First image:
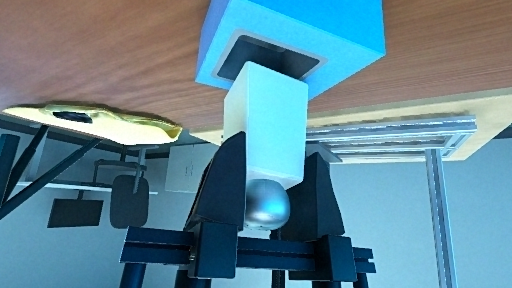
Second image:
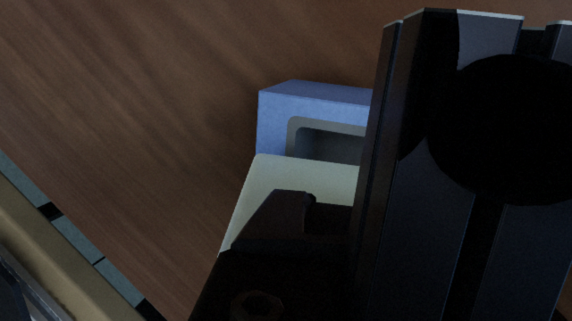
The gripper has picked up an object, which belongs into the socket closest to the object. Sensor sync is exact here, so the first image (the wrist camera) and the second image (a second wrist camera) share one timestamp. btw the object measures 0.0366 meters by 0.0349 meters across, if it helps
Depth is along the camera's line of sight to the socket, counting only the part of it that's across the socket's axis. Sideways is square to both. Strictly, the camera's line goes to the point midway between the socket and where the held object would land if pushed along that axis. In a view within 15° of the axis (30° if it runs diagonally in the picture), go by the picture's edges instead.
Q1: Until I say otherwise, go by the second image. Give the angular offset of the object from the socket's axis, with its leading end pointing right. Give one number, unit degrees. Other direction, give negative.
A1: -11

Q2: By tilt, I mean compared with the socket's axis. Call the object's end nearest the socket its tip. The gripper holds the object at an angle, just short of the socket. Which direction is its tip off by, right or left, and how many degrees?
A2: Left, 11 degrees

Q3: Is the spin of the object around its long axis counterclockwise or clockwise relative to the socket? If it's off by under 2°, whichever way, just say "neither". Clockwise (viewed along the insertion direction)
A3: neither

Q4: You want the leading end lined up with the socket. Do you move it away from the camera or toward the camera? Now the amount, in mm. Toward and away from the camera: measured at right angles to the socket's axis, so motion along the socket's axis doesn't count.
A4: toward, 9.9 mm

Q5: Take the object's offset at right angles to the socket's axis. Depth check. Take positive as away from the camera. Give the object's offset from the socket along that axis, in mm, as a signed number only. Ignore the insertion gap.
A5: +9.9

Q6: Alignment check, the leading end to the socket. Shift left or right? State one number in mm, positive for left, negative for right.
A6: -10.4

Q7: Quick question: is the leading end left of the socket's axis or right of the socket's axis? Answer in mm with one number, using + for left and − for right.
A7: +10.4

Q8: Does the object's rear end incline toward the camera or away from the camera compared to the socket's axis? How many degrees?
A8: toward, 10°

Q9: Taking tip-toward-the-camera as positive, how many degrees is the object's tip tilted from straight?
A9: -10 degrees
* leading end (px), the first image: [264, 91]
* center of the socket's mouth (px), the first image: [264, 68]
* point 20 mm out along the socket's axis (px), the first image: [263, 105]
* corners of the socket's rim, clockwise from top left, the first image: [240, 33], [322, 60], [281, 92], [216, 75]
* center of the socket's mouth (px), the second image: [349, 197]
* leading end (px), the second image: [303, 213]
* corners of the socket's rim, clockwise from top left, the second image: [296, 125], [428, 147], [400, 267], [286, 237]
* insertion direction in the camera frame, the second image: [0.32, -0.31, 0.89]
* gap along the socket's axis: 5.7 mm
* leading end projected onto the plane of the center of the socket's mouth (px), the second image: [308, 205]
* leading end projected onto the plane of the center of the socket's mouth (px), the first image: [264, 82]

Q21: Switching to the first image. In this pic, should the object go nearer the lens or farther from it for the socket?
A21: Nearer

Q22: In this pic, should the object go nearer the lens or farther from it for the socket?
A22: Nearer
